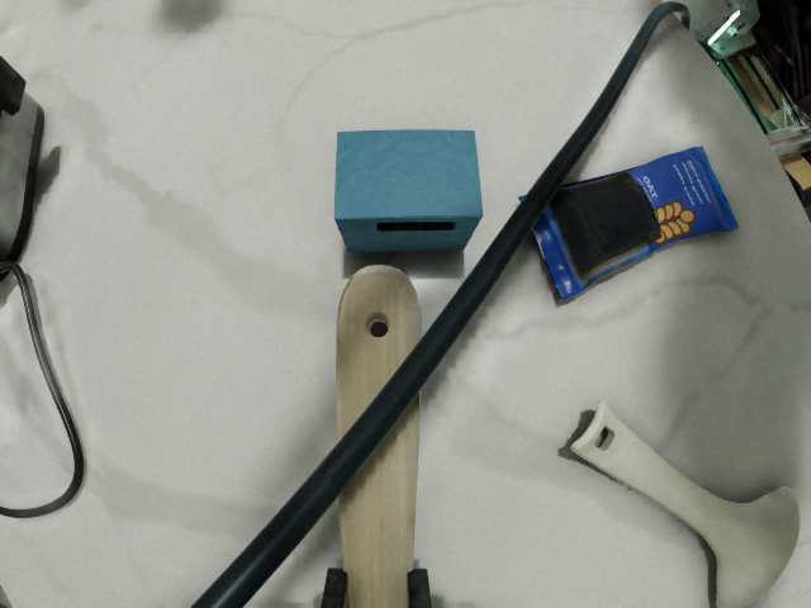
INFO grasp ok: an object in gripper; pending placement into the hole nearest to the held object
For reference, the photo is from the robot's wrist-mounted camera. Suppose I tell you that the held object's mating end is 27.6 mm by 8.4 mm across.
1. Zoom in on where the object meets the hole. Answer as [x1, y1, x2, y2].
[150, 70, 610, 530]
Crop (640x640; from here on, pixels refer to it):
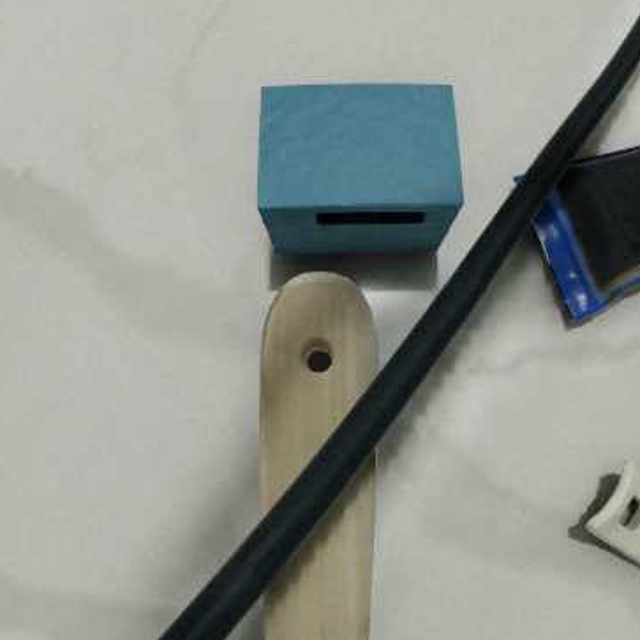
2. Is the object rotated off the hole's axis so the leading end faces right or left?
Right
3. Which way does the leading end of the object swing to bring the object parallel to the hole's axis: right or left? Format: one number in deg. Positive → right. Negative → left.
-3.1
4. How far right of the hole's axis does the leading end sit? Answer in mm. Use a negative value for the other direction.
-12.6
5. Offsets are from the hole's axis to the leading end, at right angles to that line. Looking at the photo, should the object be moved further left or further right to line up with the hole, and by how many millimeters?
Further right, 12.6 mm
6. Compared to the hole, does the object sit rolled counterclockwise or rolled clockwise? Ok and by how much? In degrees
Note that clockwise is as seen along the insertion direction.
1.7 degrees clockwise
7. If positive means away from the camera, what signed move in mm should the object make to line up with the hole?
+5.0 mm
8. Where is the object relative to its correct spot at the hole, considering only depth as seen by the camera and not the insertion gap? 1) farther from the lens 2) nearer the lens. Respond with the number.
2
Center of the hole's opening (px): [371, 218]
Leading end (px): [322, 273]
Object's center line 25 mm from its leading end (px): [318, 377]
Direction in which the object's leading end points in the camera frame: [0.03, -0.99, 0.14]
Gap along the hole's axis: 15.8 mm
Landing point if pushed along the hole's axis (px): [321, 212]
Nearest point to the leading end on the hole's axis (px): [373, 277]
